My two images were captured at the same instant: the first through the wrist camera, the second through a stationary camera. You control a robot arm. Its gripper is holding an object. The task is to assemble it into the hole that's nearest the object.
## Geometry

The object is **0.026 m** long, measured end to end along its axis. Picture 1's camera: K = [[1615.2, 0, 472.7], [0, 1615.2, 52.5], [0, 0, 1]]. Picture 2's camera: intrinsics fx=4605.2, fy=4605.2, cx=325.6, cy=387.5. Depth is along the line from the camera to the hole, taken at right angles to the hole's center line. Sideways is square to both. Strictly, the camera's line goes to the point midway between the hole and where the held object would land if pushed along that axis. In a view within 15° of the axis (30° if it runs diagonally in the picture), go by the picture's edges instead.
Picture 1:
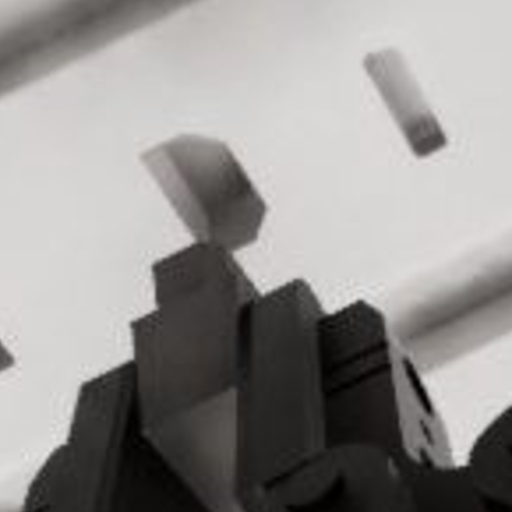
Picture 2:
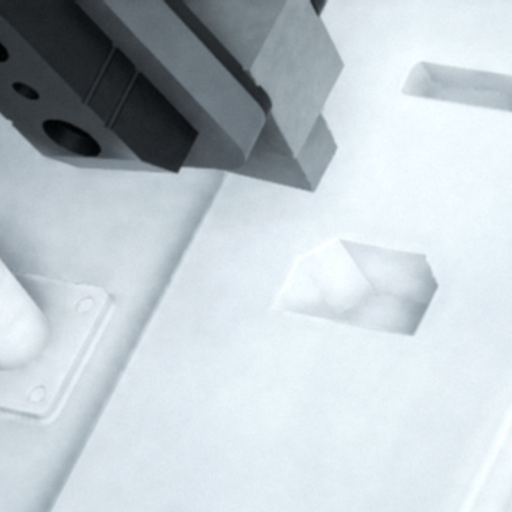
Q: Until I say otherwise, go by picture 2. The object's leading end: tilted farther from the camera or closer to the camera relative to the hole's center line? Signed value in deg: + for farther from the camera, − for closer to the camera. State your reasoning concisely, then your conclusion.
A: If it were straight, the object would be seen about 44° from end-on
It's seen about 39° from end-on
Its rear end leans 44 - 39 = 5° closer to the camera, so its leading end points farther from the camera
Answer: 5

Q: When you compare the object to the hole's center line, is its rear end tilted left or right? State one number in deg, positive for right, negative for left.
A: 4

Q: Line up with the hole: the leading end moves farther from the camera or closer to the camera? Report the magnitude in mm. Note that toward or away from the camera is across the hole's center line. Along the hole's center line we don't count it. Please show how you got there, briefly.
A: Picture 2: leading end at [262, 145], hole at [360, 283]
Picture 1: leading end at [219, 296], hole at [209, 192]
Let g be the gap along the axis, d the offset away from picture 2's camera, and s the offset to the right in picture 2
s ≈ -0.2 mm
In picture 2 it looks 17.8 mm out along the axis: 0.67 g + 0.74 d = 17.8
In picture 1 it looks 11.6 mm out along the axis: 0.53 g - 0.83 d + 0.17 s = 11.6
Solving: g = 24.7 mm, d = 1.7 mm
Answer: closer, 1.7 mm

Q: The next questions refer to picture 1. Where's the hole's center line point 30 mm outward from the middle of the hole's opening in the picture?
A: [221, 337]

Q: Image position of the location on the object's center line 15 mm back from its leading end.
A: [235, 390]

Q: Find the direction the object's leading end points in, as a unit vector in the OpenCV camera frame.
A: [-0.24, -0.54, 0.81]

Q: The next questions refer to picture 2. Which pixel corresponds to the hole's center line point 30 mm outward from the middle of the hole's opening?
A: [250, 124]

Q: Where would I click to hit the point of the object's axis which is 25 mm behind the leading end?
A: [188, 7]

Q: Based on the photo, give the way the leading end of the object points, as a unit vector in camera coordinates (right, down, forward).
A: [0.29, 0.52, 0.80]

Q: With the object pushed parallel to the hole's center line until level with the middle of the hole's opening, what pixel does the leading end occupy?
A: [352, 275]

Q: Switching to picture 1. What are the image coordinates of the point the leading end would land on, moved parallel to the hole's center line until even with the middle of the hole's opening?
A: [209, 181]

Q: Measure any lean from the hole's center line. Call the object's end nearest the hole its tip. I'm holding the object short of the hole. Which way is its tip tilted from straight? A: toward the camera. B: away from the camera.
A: A

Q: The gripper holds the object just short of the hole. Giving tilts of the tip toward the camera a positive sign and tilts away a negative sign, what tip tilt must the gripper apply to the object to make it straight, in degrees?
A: -6°
